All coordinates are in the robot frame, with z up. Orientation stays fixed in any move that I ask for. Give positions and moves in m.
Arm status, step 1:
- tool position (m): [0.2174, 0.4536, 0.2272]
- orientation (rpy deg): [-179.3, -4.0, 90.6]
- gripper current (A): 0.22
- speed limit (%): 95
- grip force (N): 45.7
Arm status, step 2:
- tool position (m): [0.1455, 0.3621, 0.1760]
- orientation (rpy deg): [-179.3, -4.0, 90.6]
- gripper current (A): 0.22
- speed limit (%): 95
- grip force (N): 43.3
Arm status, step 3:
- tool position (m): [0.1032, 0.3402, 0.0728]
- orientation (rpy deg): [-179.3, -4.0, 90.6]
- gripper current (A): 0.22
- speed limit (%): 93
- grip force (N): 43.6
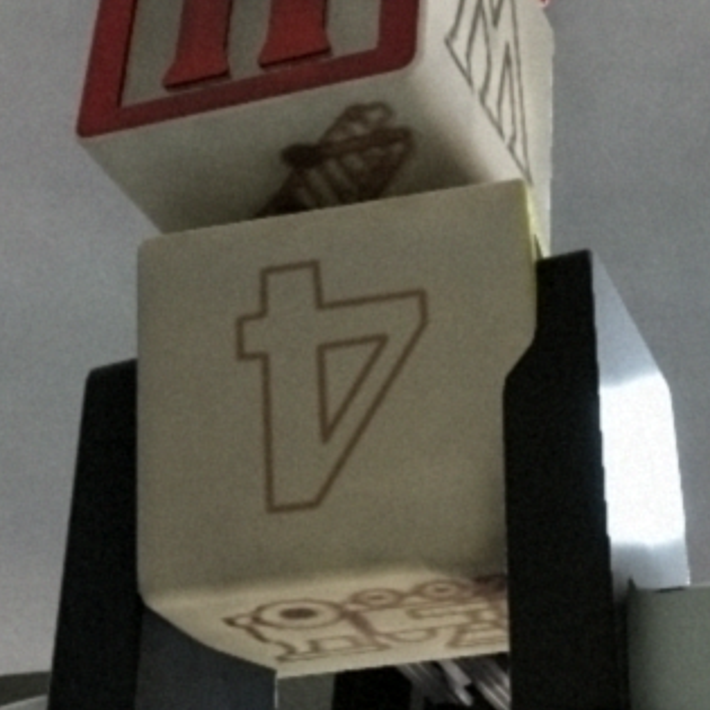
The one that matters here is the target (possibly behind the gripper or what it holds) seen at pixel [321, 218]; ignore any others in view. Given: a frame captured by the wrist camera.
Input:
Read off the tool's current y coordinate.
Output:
0.3402 m

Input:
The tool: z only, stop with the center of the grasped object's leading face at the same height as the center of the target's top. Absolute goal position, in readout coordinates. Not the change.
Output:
[0.1032, 0.3402, 0.0675]

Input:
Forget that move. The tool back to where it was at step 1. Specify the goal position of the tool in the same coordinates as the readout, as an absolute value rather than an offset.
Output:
[0.2174, 0.4536, 0.2272]

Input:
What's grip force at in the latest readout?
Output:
43.6 N
